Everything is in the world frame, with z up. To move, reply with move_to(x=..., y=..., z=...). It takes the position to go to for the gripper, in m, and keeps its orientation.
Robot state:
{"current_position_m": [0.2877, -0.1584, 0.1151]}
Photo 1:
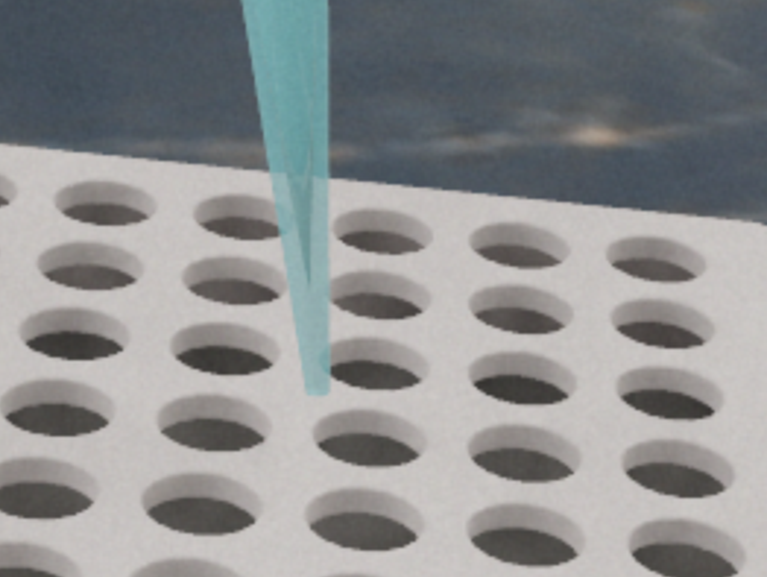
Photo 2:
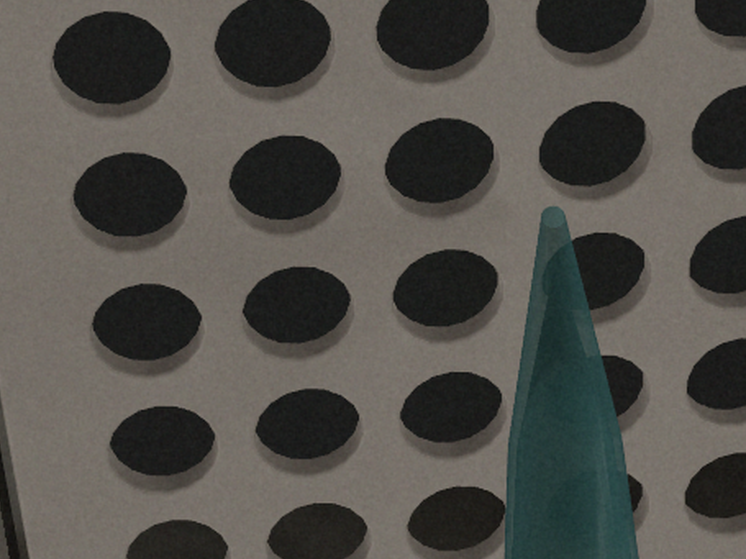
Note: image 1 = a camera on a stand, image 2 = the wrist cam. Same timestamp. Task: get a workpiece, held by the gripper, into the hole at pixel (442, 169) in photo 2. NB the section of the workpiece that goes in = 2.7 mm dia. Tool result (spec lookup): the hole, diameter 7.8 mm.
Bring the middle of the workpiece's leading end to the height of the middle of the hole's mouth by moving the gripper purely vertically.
move_to(x=0.2877, y=-0.1584, z=0.1110)
